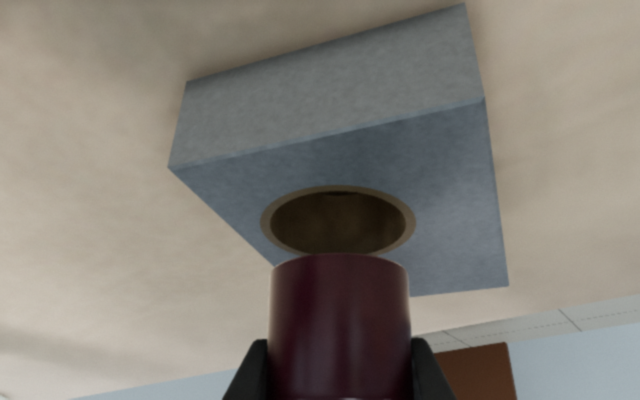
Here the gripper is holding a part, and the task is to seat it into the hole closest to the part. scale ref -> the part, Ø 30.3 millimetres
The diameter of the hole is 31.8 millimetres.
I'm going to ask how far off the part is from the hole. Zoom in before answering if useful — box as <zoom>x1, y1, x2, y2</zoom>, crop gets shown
<zoom>190, 60, 530, 400</zoom>
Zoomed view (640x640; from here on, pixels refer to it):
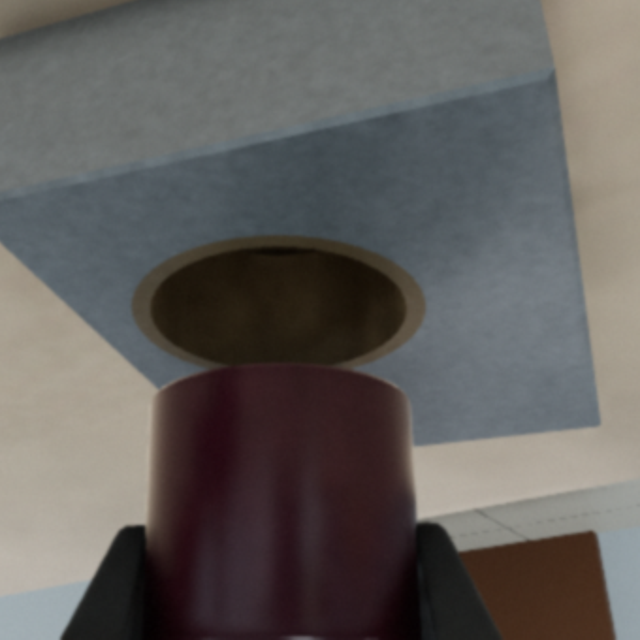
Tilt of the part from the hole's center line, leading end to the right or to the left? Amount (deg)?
Left, 1°
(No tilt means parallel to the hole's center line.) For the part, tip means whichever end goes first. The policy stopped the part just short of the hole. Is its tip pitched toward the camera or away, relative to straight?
Its tip is pitched toward the camera.
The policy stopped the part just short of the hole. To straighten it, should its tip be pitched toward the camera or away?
Its tip should be pitched away from the camera.
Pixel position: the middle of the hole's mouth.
(277, 315)
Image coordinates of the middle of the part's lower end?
(279, 407)
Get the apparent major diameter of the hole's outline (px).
255 px
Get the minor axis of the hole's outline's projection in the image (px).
124 px
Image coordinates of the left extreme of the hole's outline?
(150, 315)
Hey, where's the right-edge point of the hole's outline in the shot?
(405, 316)
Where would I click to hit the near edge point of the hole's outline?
(277, 246)
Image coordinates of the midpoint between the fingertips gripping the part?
(282, 550)
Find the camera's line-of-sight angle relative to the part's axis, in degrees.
72°
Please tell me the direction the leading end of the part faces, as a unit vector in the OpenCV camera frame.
[0.01, -0.89, 0.45]
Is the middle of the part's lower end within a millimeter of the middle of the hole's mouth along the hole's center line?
No
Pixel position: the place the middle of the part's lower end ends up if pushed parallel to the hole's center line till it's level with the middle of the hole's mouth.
(279, 313)
